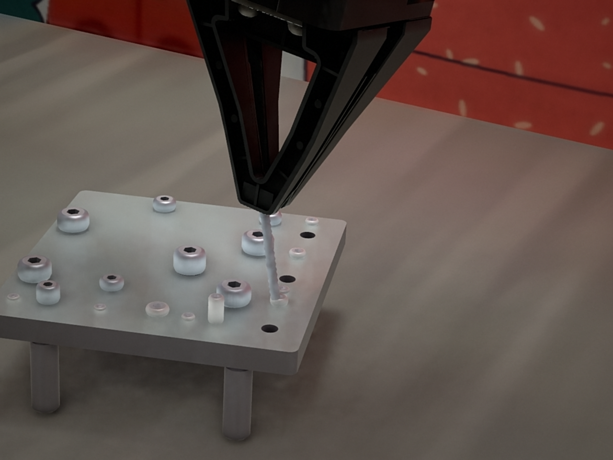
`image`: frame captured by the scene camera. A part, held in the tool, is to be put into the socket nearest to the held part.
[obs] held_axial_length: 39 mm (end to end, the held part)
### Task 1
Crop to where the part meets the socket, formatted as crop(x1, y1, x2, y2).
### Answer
crop(180, 200, 370, 390)
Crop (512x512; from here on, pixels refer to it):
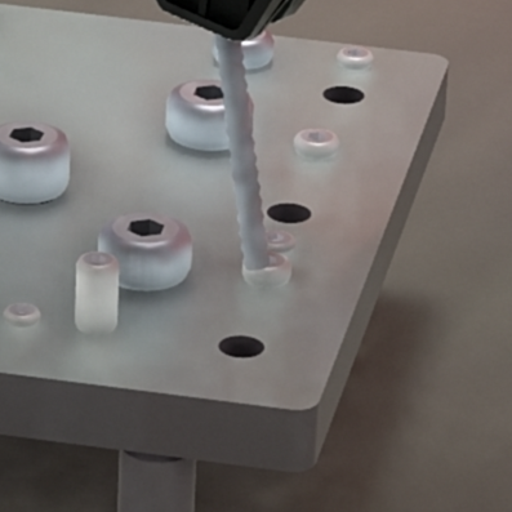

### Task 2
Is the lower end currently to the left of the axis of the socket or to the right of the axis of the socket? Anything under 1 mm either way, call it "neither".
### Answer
Right

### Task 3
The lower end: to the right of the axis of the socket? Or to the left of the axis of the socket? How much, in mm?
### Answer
1.5 mm right

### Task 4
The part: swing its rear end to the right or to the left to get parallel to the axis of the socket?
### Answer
Right

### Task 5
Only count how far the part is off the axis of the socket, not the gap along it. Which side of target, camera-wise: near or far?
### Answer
Near.

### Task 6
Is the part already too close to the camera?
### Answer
Yes

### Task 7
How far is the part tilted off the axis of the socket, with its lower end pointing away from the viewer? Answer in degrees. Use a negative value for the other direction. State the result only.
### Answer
-16.4

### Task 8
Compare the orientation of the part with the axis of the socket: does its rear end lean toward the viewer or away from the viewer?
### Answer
Away
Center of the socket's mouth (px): x=241, y=346
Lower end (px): x=257, y=267
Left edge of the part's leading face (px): x=243, y=269
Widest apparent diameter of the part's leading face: 27 px
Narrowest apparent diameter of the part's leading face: 5 px
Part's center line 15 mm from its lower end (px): x=242, y=152
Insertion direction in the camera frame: [-0.05, 0.91, 0.42]
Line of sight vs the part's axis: 79.2°
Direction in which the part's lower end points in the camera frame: [0.12, 0.98, 0.14]
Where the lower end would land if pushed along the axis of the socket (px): x=253, y=352
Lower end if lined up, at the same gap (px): x=245, y=262
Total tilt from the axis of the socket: 19.0°
